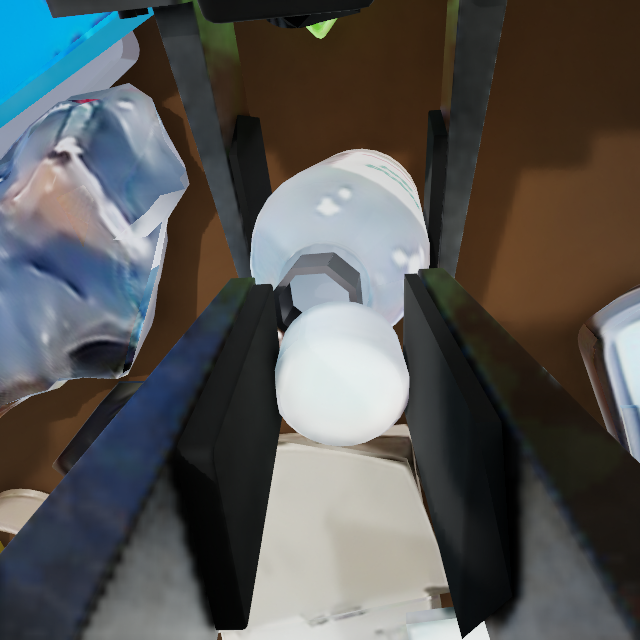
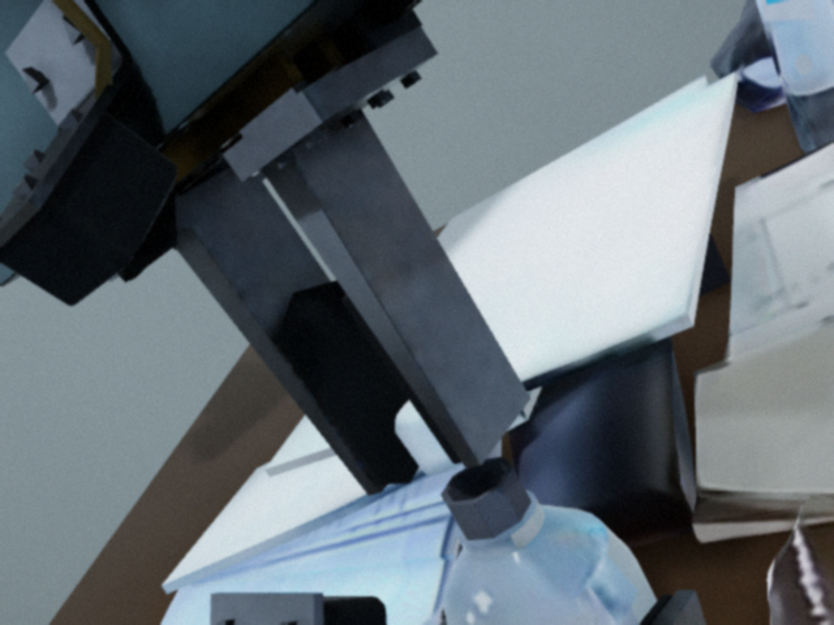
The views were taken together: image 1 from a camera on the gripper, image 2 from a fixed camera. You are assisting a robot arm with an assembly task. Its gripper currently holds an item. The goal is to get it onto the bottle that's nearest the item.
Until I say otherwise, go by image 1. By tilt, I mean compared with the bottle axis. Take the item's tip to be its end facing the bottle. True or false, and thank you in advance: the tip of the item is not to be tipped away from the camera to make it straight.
True

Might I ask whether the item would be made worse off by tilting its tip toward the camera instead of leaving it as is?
No

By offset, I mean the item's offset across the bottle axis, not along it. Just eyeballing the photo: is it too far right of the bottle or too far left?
It's too far right.

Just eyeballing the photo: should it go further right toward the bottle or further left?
It should go further left.

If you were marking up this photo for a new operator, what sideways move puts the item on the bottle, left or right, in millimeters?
Left, 7.2 mm

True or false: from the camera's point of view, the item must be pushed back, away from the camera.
False

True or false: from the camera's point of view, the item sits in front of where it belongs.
False

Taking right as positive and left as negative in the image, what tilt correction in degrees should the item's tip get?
7°

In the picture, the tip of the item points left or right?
left

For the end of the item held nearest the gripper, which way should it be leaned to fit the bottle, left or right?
left
